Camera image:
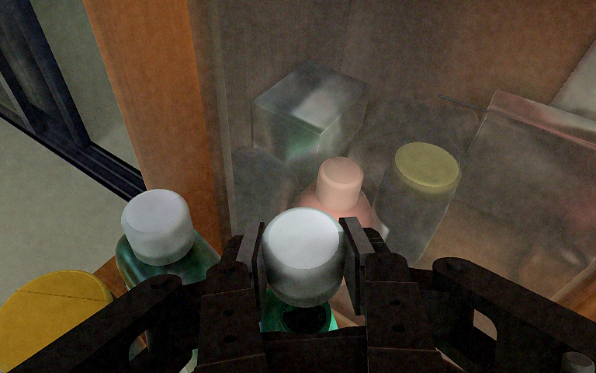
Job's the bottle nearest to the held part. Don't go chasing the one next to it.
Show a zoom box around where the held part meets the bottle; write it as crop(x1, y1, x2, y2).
crop(200, 180, 390, 370)
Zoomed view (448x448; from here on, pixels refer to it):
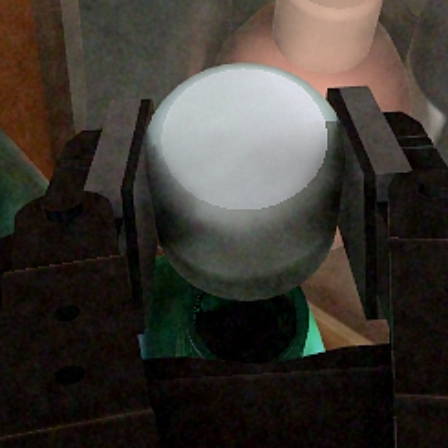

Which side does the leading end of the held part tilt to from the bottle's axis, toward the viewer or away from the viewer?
away

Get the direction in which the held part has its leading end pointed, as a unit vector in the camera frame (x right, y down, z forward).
[0.03, 0.65, 0.76]

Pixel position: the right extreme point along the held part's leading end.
(337, 224)

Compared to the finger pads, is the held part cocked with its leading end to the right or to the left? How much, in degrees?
left, 0.4 degrees

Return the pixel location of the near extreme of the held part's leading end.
(232, 300)

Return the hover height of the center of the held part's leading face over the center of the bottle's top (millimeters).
12 mm

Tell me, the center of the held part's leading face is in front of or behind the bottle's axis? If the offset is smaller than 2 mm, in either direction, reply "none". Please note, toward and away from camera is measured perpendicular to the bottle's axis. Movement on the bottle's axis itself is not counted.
behind

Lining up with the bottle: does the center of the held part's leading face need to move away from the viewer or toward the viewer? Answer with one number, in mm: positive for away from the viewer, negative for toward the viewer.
-12

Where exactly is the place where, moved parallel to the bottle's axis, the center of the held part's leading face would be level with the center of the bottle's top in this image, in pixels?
(241, 248)

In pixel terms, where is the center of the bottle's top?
(245, 313)

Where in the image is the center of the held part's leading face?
(246, 213)

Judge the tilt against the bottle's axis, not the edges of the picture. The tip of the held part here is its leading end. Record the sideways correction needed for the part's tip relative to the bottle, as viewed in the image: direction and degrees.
Left, 4.6°

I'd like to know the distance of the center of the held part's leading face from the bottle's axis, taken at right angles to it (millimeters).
12 mm
